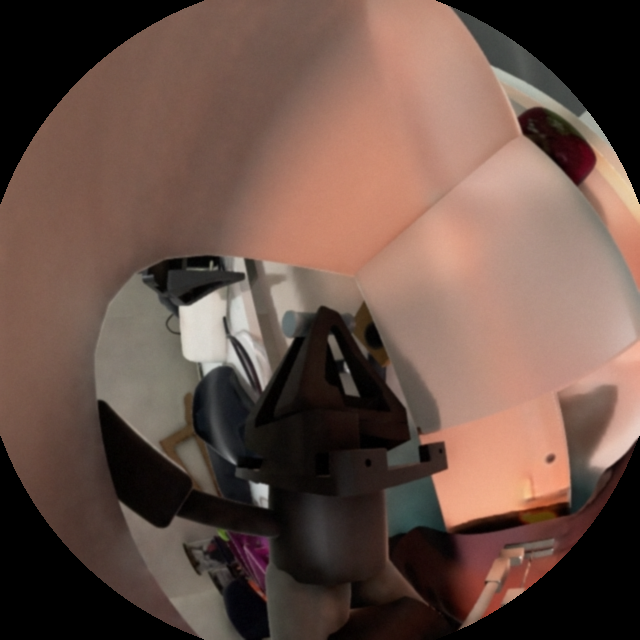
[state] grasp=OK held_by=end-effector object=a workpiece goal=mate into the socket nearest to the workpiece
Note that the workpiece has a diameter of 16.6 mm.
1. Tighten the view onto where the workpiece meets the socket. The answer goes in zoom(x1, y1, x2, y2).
zoom(300, 240, 470, 410)
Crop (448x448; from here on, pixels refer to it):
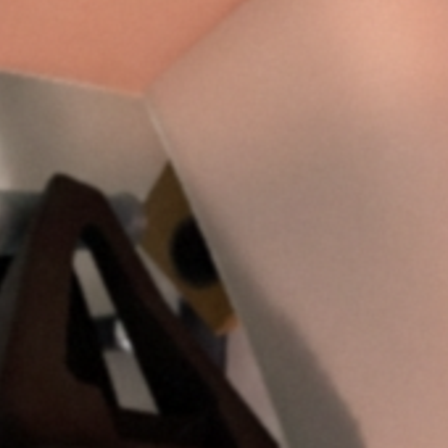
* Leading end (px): (125, 221)
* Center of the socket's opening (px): (197, 252)
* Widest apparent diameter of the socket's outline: 62 px
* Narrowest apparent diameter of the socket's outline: 49 px
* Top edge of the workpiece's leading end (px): (122, 191)
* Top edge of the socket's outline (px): (194, 221)
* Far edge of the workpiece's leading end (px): (103, 224)
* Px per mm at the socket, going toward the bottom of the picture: 3.2
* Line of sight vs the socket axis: 37°
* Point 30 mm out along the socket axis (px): (132, 260)
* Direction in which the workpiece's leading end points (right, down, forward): [0.76, 0.01, 0.65]
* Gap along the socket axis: 31.0 mm
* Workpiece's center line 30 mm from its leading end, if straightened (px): (39, 227)
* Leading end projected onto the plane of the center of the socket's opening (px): (192, 217)
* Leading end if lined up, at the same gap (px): (130, 260)
